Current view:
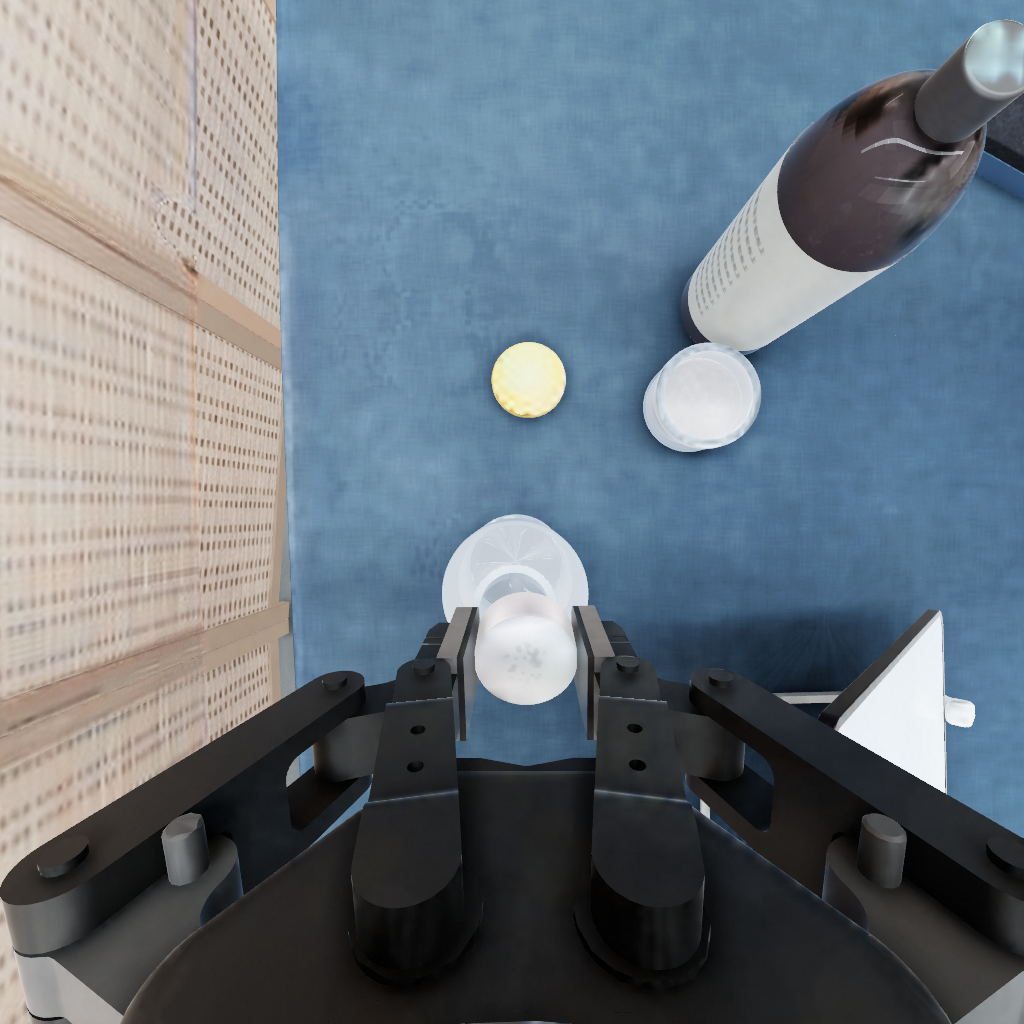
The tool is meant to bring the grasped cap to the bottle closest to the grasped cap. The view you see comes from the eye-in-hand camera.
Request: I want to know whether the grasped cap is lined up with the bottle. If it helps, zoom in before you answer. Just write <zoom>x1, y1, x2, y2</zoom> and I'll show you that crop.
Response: <zoom>460, 520, 670, 730</zoom>
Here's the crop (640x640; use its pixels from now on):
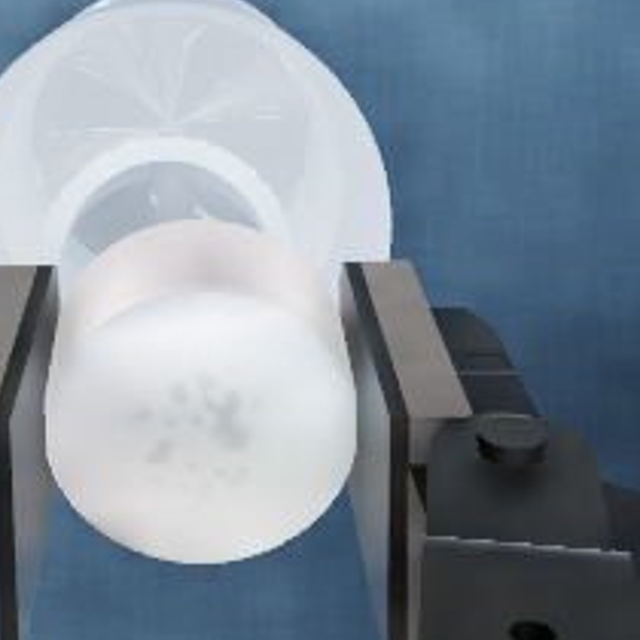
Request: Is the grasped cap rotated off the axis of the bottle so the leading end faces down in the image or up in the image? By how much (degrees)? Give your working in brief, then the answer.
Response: Leading end at (198, 351)
10 mm back along its center line: (200, 404)
If it were straight, that would be at (200, 378)
The difference has a component of 26.6 px down in the image
At about 10.25 px/mm, that's 26.6 / 10.25 = 2.6 mm
Its rear end leans asin(2.6 / 10) = 15° that way, so its leading end points up in the image
Final answer: 15° up
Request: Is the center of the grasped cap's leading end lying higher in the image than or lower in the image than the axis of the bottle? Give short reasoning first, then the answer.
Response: Leading end at (198, 351), bottle at (166, 264)
Gap along the axis ≈ 26.4 mm
Pushed straight on, it lands at (195, 292)
Its miss has a component of 28.3 px down in the image
Scale that way ≈ 8.25 px/mm
Offset = 28.3 / 8.25 = 3.4 mm
Final answer: Lower
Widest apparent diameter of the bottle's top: 259 px
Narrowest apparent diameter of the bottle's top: 251 px
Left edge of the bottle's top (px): (37, 264)
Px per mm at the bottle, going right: 8.3
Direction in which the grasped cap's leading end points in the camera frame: [0.01, -0.28, 0.96]
